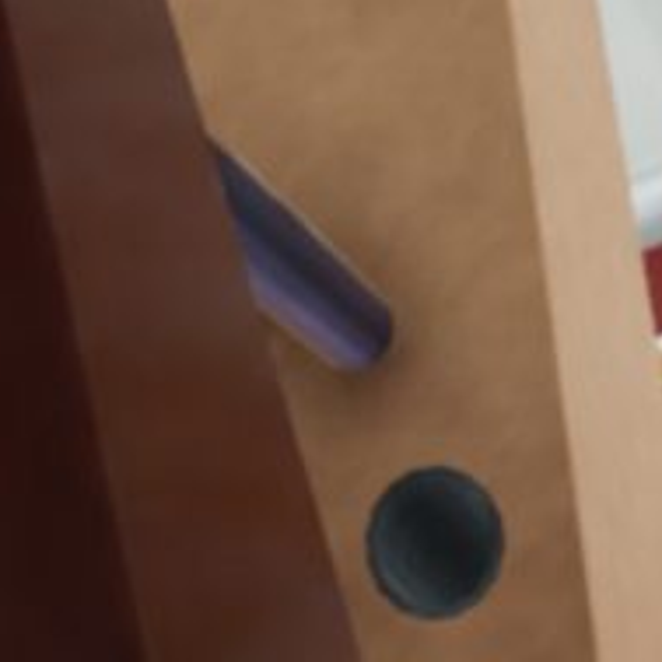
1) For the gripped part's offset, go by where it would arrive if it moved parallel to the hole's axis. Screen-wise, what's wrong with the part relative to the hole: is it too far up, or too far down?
It's too far up on the screen.

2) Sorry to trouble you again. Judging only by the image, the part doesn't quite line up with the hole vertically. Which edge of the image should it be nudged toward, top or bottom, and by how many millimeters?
Bottom, 15.8 mm

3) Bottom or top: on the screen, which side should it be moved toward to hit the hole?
bottom

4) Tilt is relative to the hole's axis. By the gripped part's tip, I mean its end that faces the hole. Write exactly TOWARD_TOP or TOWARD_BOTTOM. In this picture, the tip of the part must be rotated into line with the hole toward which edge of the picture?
TOWARD_BOTTOM

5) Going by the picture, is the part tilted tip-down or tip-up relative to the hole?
tip-up

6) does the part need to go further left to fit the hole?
no

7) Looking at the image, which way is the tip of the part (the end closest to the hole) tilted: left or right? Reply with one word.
right

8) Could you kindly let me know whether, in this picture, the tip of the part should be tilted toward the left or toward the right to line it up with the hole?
The tip should be tilted toward the left.

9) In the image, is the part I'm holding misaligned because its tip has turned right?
Yes
